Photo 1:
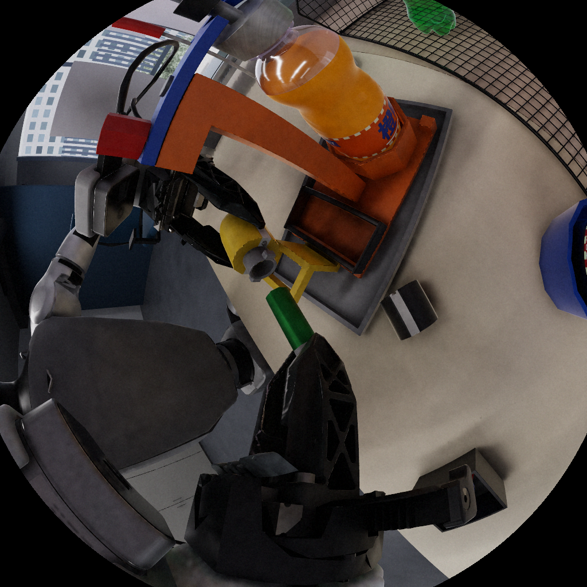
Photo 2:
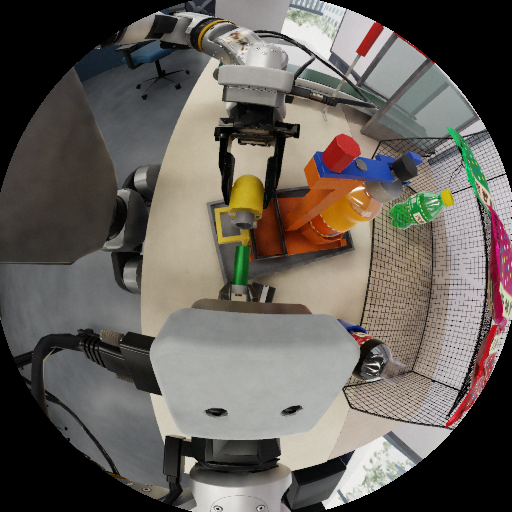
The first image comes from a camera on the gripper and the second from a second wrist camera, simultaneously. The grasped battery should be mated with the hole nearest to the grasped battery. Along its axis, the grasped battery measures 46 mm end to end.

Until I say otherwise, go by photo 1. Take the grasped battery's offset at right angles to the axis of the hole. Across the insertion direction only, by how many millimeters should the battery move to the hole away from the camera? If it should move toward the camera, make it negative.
+3.1 mm
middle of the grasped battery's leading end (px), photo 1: [276, 293]
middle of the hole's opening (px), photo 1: [263, 269]
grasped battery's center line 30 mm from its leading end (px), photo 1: [300, 336]
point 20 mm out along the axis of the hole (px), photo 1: [276, 292]
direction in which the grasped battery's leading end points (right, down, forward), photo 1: [-0.46, -0.76, 0.45]
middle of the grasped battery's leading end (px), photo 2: [243, 247]
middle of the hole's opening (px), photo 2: [243, 226]
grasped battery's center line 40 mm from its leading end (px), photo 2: [239, 289]
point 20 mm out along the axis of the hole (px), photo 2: [241, 245]
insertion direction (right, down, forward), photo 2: [0.09, -0.97, 0.21]
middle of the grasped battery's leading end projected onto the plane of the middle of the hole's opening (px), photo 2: [245, 225]
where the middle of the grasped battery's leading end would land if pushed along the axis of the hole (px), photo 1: [261, 267]
